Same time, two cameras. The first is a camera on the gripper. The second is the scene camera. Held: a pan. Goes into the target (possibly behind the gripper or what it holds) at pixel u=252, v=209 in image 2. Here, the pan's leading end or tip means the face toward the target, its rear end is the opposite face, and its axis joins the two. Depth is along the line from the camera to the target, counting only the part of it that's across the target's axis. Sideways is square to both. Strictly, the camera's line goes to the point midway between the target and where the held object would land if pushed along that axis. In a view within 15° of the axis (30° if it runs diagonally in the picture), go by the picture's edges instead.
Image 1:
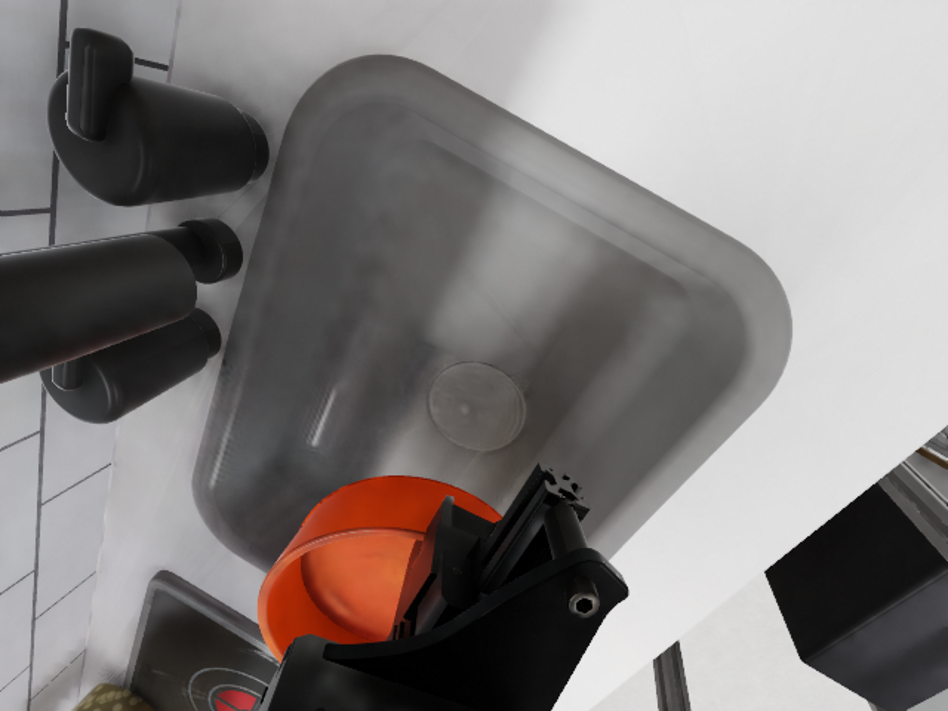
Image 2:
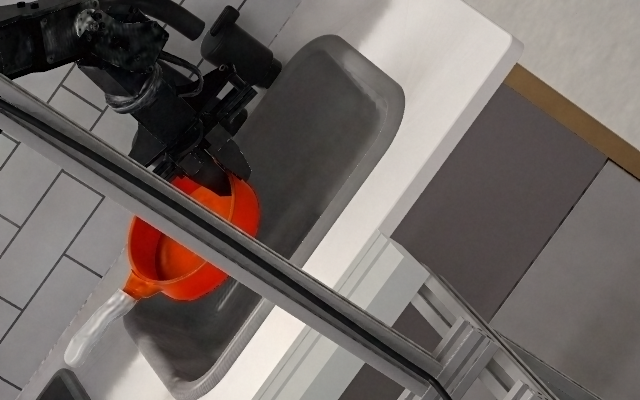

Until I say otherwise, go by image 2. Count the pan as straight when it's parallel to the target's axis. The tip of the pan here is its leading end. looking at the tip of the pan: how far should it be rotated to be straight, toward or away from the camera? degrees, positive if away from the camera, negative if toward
-13°
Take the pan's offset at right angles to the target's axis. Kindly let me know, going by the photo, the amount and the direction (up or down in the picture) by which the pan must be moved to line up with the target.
Up, 31.8 mm
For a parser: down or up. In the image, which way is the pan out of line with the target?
down
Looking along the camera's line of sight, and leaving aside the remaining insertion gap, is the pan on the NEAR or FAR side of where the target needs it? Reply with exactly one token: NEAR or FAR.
NEAR
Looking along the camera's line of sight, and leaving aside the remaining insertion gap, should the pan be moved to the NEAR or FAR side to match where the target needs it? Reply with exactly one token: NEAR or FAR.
FAR
